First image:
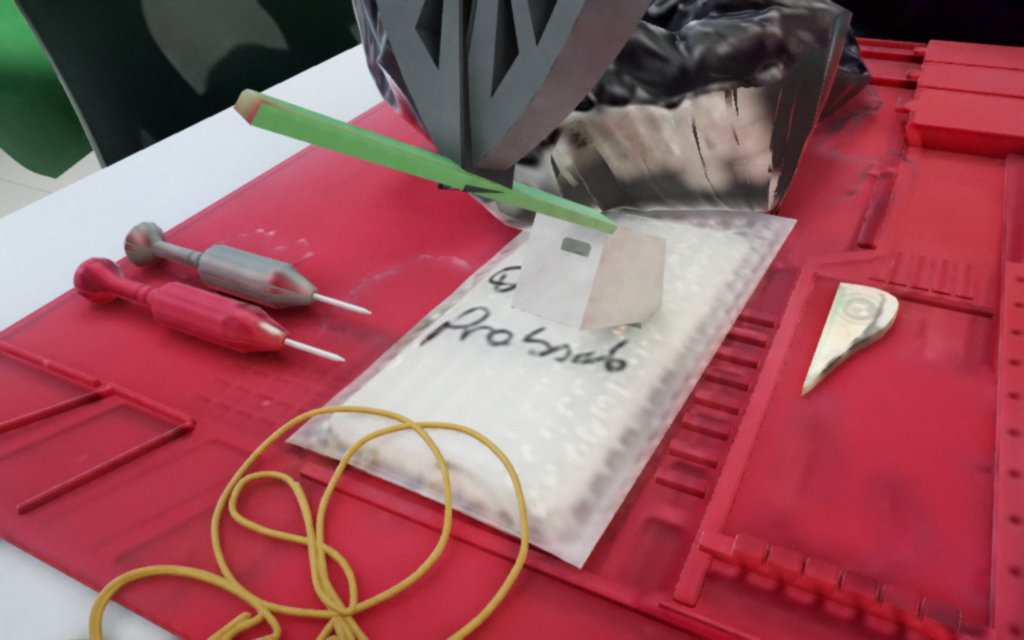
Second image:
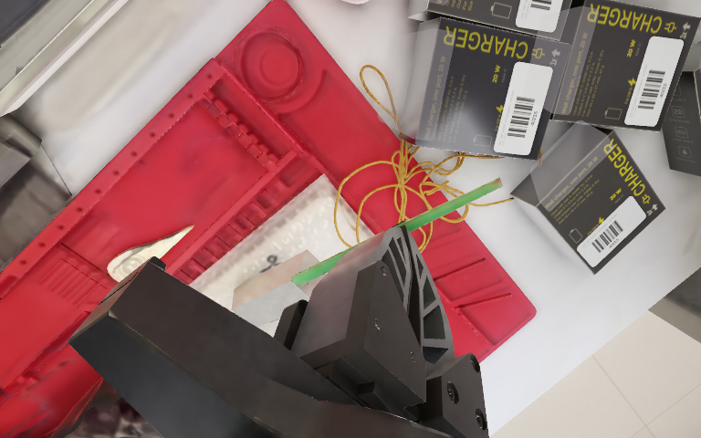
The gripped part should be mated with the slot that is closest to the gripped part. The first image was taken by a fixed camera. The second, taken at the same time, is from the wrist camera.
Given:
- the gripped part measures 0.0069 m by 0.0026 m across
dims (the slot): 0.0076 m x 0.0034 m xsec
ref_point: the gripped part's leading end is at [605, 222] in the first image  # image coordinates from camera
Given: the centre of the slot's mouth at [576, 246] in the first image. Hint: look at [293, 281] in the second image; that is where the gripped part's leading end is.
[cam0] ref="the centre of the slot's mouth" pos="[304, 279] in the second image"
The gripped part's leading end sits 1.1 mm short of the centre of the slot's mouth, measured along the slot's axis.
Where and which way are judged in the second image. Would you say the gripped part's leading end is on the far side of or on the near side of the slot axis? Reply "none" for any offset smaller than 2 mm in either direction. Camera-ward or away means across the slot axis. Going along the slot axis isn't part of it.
Near side
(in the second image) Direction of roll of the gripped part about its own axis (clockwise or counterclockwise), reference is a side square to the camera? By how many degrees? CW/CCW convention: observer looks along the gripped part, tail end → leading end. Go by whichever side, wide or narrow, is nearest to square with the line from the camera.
Unclear from this view: somewhere between 0° and 28° counterclockwise. A closer look or another angle would help.
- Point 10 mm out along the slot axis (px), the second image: [315, 274]
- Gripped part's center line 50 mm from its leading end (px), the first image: [529, 198]
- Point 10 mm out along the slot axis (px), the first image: [562, 244]
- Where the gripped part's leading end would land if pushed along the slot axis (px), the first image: [607, 223]
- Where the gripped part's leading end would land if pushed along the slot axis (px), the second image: [291, 282]
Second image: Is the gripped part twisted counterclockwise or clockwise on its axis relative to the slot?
Clockwise
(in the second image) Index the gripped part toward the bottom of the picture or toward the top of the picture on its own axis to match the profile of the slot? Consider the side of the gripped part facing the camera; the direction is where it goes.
Down
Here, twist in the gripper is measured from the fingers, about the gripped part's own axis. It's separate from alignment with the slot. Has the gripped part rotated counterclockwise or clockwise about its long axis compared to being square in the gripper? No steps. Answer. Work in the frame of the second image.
Clockwise
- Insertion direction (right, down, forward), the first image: [0.41, -0.03, 0.91]
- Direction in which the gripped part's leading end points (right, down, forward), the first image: [0.39, -0.02, 0.92]
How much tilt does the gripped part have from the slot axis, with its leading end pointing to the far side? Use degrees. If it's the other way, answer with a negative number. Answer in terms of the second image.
1
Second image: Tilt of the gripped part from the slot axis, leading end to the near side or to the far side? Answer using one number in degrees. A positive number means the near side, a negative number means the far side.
-1
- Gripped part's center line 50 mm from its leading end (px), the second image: [358, 250]
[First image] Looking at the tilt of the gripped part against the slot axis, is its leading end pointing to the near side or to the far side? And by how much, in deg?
Far side, 1°
